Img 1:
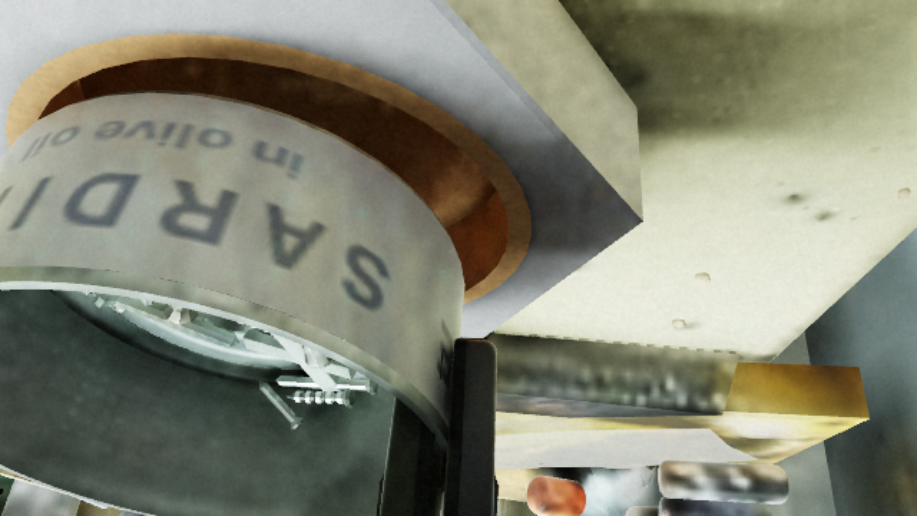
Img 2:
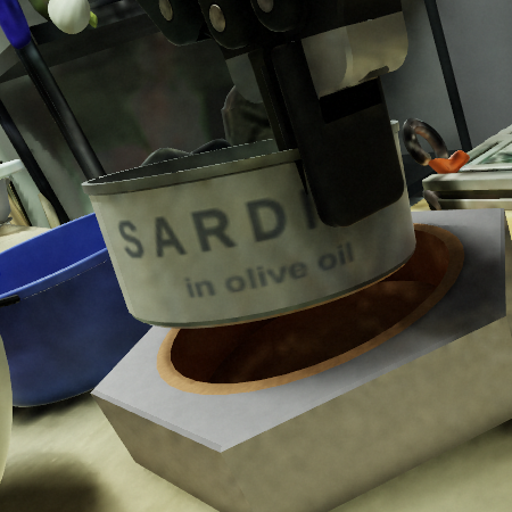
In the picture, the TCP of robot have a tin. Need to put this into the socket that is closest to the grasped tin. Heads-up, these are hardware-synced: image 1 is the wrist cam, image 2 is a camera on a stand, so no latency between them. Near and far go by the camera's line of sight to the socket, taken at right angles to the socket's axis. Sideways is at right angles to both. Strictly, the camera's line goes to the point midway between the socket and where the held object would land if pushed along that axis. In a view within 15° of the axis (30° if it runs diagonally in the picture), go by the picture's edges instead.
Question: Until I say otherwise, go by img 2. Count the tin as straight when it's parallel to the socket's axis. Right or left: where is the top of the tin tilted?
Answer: right

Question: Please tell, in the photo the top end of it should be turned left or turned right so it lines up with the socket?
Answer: left

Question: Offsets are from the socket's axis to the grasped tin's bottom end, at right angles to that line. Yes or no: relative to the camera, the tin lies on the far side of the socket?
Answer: Yes

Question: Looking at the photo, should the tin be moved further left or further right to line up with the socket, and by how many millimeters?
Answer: Further right, 6.1 mm

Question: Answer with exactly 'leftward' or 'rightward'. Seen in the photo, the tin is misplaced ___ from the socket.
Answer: leftward

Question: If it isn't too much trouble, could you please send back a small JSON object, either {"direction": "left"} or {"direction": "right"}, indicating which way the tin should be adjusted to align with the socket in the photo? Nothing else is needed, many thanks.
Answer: {"direction": "right"}

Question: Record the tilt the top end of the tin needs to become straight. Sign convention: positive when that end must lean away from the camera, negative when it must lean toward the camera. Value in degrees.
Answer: -5°

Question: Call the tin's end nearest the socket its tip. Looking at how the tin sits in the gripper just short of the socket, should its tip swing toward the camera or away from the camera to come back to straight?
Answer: Its tip should swing 5° away from the camera.

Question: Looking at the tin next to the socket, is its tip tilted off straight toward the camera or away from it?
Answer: Its tip is tilted off toward the camera.
